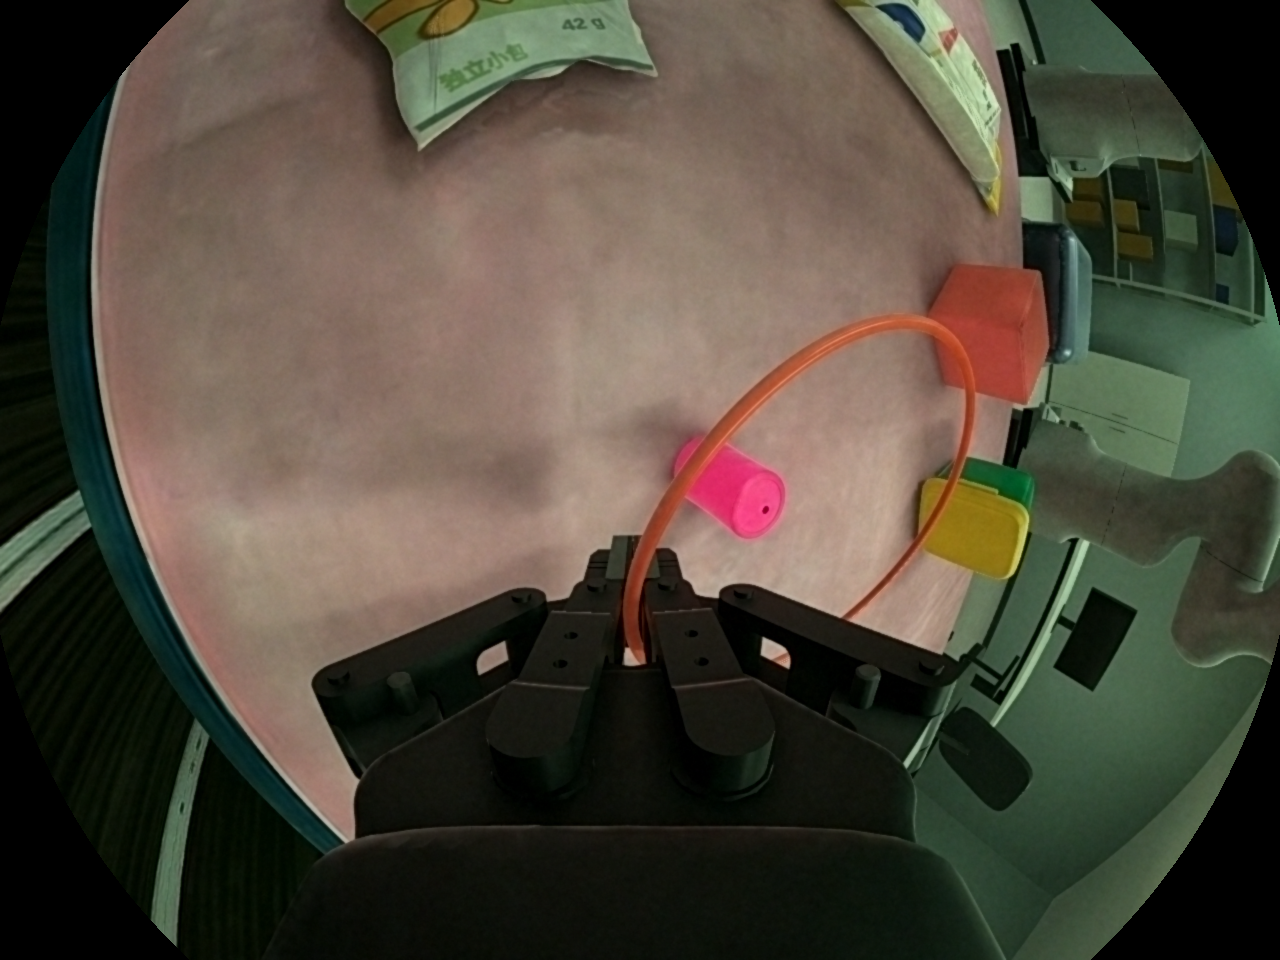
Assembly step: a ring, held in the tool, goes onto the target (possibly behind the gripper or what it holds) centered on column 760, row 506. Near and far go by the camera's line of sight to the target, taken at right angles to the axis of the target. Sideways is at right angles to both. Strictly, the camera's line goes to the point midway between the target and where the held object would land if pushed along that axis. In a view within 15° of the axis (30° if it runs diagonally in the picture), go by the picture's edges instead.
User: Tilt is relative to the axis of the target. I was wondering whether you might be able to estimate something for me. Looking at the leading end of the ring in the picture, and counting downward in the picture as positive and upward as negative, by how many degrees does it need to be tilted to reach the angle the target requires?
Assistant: +14°
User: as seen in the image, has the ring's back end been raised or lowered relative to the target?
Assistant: it's been lowered.
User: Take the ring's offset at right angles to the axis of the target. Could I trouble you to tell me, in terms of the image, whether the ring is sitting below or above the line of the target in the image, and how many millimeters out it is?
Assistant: Above, 4 mm
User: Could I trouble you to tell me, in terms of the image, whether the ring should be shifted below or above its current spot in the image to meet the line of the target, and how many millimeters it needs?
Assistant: Below, 4 mm
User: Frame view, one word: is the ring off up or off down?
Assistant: up
